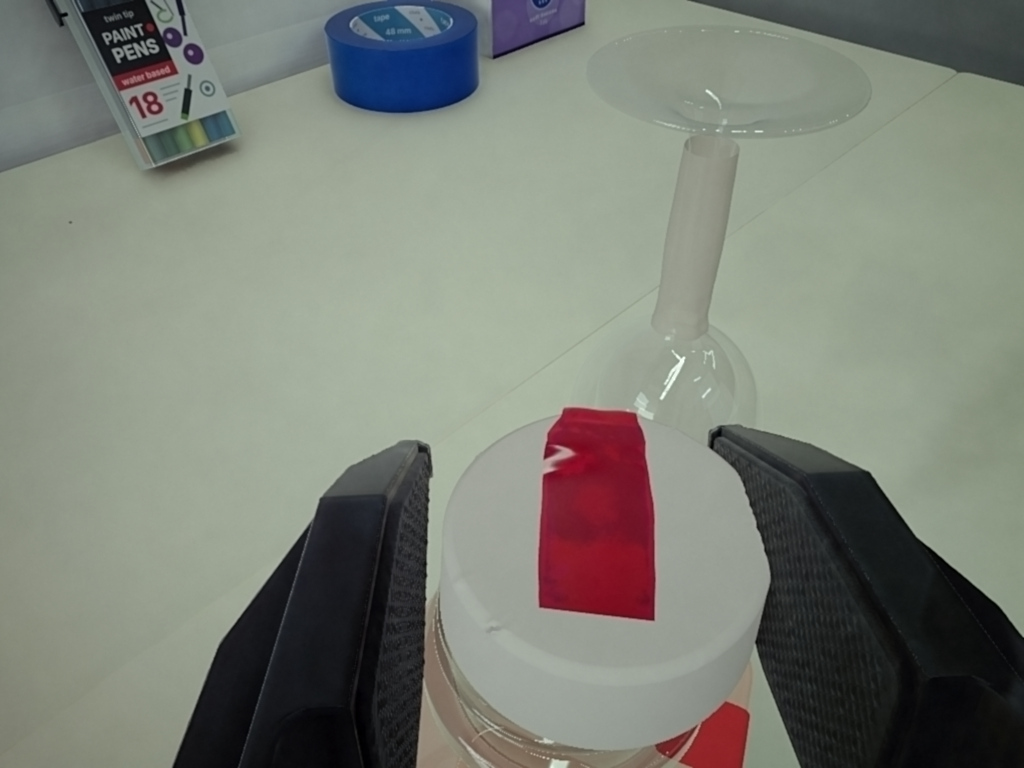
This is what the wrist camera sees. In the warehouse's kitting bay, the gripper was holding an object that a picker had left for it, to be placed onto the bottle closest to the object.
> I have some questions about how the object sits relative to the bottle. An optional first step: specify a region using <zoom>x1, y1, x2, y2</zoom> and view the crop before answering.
<zoom>380, 268, 880, 768</zoom>
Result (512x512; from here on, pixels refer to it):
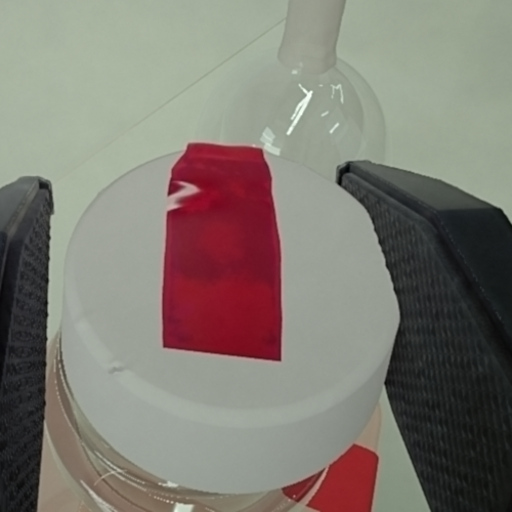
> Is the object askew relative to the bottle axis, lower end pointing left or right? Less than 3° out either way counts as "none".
none
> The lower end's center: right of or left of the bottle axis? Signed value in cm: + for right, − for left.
0.33
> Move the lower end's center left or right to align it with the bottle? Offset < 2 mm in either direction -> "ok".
left
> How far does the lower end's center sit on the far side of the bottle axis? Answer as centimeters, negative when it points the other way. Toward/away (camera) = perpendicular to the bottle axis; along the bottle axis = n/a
-0.02
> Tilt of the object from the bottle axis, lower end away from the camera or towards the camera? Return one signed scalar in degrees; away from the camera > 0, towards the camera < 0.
1
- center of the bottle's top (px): (195, 333)
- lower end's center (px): (222, 330)
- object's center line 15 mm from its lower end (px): (231, 258)
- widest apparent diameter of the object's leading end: 326 px
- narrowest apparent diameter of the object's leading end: 283 px
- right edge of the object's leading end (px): (386, 352)
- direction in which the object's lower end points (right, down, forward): [0.01, 0.72, 0.69]
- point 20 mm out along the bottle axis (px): (204, 234)
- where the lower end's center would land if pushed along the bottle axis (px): (221, 338)
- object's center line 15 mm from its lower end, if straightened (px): (231, 256)
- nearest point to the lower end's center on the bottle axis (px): (196, 325)
